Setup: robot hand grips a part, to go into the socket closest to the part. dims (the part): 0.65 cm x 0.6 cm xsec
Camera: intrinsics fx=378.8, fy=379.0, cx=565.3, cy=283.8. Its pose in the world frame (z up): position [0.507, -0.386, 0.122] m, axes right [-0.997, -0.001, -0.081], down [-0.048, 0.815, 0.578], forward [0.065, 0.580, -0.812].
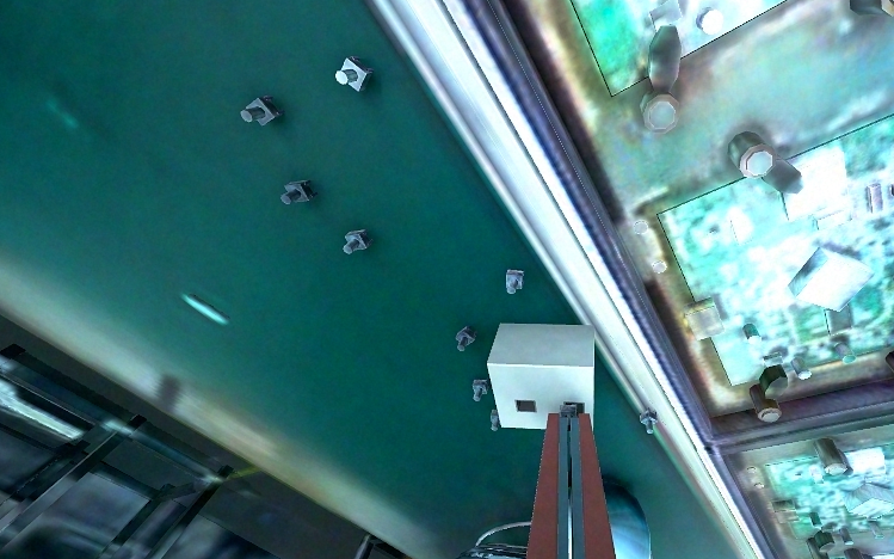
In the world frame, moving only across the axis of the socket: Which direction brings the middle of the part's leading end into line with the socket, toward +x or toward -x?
-x

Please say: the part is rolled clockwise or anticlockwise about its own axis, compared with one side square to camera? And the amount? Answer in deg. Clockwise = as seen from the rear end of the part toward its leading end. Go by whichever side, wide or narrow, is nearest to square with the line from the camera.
Can't tell exactly from this view: probably between 2.0° clockwise and 27.0° anticlockwise. A closer look or another angle would help.

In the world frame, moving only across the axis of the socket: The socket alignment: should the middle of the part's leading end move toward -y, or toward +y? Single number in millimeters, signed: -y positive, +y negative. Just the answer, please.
-2.5

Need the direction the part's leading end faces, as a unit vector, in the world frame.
[0.06, 0.18, -0.98]

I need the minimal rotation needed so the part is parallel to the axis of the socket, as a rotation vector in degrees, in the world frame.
[-11, 3, 0]

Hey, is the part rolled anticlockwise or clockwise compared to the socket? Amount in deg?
Can't tell exactly from this view: probably between 16.0° clockwise and 13.0° anticlockwise. I'd look again from closer, or from another side.

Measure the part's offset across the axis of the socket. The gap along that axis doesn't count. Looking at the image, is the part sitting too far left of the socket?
Yes

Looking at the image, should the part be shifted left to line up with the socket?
No

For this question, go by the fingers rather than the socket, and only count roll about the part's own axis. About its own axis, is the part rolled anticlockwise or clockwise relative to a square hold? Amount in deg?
Can't tell exactly from this view: probably between 11.0° clockwise and 18.0° anticlockwise. A closer look or another angle would help.

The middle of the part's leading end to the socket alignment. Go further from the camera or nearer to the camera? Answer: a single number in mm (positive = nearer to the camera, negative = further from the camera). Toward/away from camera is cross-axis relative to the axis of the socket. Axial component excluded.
-2.4

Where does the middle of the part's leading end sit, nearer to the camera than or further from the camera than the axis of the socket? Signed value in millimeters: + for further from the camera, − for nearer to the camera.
-2.4

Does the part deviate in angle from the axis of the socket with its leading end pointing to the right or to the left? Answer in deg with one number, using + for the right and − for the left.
-2.8

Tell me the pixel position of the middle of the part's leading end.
[569, 408]

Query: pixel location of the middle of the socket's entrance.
[574, 408]

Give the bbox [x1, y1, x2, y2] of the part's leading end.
[560, 402, 577, 413]

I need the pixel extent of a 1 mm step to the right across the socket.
2.4

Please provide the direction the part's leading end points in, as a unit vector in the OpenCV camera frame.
[0.02, -0.42, 0.91]

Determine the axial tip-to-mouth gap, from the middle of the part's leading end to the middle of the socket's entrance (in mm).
1.9 mm

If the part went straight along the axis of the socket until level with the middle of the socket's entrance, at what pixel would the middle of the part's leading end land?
[569, 404]
